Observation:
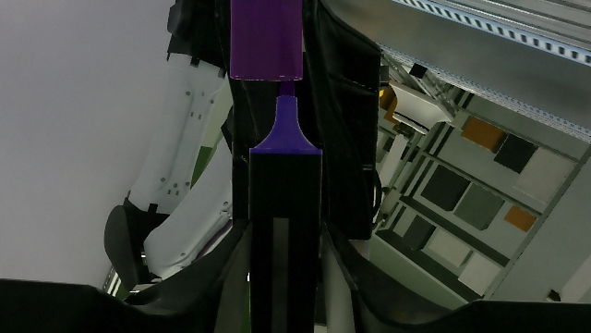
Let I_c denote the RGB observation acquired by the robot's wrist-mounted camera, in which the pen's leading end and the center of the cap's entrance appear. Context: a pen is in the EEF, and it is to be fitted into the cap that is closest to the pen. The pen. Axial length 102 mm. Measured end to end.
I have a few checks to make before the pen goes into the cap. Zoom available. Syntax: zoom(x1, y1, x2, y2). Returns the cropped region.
zoom(200, 10, 390, 200)
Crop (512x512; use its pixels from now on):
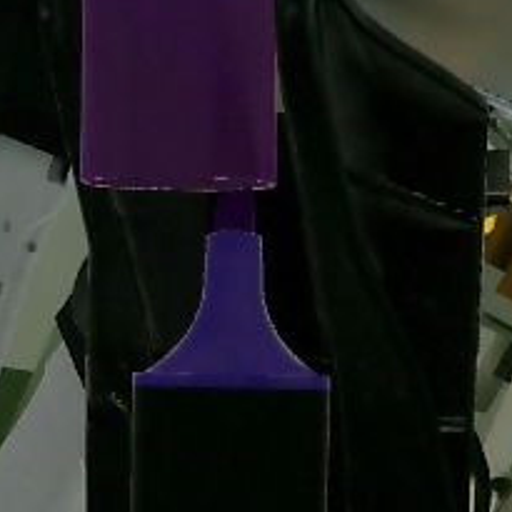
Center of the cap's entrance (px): (178, 184)
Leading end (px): (236, 187)
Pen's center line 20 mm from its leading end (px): (233, 332)
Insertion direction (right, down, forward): [0.02, -0.99, -0.12]
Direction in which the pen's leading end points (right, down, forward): [0.02, -1.00, -0.04]
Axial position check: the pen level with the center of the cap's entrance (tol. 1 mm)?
Yes
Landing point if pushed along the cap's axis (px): (236, 185)
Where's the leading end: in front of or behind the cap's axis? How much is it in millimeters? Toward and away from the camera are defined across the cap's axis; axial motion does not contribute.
Unclear from this view: somewhere between 8.0 mm in front and 5.0 mm behind. A closer look or another angle would help.
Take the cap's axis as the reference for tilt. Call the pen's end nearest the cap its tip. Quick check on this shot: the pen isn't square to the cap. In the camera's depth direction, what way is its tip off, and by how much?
Away from the camera, 4°
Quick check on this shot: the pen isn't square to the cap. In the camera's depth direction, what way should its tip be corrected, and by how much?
Toward the camera, 4°
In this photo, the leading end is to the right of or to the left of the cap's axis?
Right
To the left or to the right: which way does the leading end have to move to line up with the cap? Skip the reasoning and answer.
Left
